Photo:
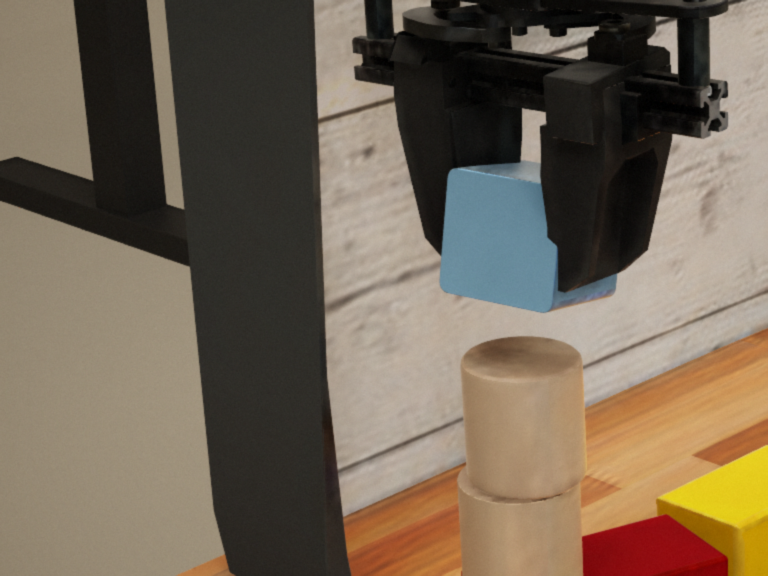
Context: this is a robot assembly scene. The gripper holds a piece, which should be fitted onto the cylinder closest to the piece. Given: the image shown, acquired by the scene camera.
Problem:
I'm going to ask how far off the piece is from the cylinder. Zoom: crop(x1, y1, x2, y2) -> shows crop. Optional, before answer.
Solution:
crop(410, 90, 740, 420)
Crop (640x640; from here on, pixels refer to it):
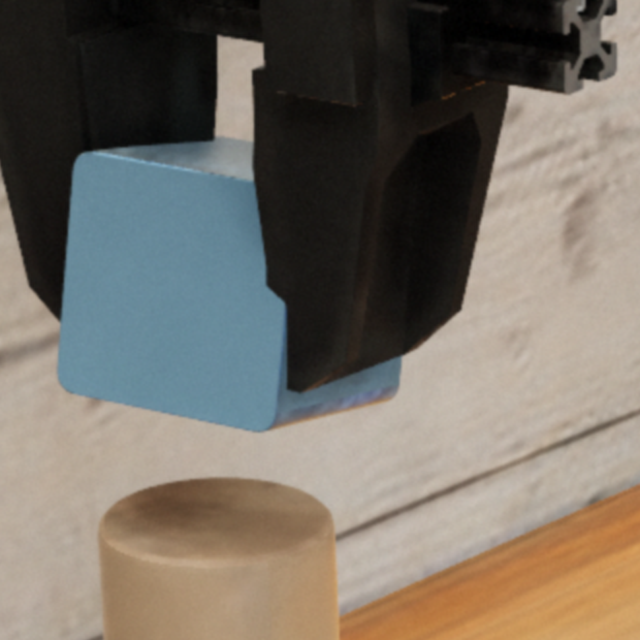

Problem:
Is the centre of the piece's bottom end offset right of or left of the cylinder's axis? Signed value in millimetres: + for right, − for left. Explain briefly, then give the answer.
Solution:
Bottom at (227, 398), cylinder at (215, 515)
Gap along the axis ≈ 15.8 mm
Pushed straight on, it lands at (232, 520)
Its miss has a component of 16.8 px right
Scale that way ≈ 8.3 px/mm
Offset = 16.8 / 8.3 = 2.0 mm
=> +2.0

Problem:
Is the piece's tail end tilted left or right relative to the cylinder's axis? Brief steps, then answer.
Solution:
Bottom at (227, 398)
20 mm back along its center line: (242, 232)
If it were straight, that would be at (221, 238)
The difference has a component of 21.1 px right
At about 8.51 px/mm, that's 21.1 / 8.51 = 2.5 mm
Its tail end leans asin(2.5 / 20) = 7° that way, so its bottom points left
=> right

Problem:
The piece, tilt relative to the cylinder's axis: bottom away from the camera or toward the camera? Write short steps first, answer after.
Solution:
If it were straight, the piece would be seen about 70° from end-on
It's seen about 79° from end-on
Its tail end leans 79 - 70 = 9° away from the camera, so its bottom points toward the camera
=> toward

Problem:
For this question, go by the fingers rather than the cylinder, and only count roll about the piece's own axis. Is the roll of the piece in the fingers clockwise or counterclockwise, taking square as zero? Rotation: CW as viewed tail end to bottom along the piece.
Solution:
counterclockwise

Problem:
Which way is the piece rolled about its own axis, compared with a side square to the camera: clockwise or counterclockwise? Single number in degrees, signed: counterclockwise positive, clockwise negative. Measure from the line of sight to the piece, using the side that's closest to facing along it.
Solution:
-30
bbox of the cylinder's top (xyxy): [97, 473, 332, 560]
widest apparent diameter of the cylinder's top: 235 px
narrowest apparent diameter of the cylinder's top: 87 px
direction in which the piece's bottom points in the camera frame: [-0.07, 0.98, 0.20]
